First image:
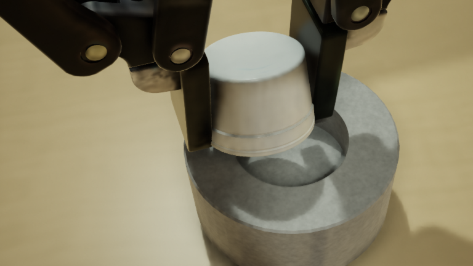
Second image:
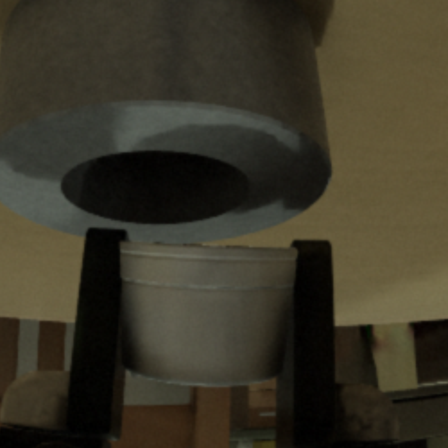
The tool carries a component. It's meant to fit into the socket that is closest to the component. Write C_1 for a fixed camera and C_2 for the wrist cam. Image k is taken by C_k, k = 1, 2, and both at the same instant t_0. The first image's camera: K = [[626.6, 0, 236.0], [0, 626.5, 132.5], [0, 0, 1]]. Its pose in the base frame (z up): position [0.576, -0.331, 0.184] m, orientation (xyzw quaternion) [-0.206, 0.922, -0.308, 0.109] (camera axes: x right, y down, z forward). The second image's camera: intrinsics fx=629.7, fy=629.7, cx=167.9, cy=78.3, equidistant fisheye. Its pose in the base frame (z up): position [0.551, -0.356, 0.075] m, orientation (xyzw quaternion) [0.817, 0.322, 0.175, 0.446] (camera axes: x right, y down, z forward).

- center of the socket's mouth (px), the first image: (289, 137)
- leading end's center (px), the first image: (258, 124)
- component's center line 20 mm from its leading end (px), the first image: (252, 63)
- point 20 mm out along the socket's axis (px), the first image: (289, 94)
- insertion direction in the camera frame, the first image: [0.07, 0.61, 0.79]
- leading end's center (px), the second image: (208, 245)
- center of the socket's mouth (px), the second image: (156, 192)
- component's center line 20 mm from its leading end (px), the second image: (202, 352)
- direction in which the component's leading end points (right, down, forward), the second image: [0.05, -0.97, 0.25]
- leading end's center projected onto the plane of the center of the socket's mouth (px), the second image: (207, 192)
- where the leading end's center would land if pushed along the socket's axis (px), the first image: (260, 145)

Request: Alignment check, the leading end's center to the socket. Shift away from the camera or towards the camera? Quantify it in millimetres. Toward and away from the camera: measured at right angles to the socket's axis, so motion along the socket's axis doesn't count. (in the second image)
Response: 0 mm

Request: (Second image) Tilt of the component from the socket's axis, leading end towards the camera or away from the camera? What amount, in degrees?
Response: towards, 18.0°

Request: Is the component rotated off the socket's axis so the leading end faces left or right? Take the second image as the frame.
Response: right

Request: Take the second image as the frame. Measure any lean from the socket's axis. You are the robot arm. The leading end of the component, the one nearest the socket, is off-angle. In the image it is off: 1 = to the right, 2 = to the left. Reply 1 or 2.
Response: 1
